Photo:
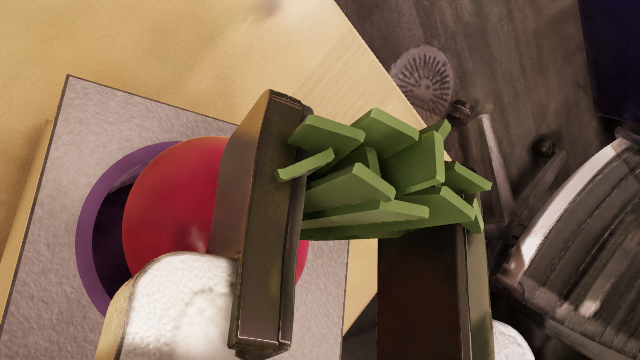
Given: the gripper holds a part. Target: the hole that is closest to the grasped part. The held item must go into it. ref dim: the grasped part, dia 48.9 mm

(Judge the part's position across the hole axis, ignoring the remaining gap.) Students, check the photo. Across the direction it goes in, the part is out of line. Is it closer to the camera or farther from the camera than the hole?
Farther
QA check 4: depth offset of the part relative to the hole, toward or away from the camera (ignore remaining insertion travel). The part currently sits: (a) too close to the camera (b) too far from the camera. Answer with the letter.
b
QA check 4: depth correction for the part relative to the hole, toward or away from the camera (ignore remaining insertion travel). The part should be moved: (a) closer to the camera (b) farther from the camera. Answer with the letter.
a
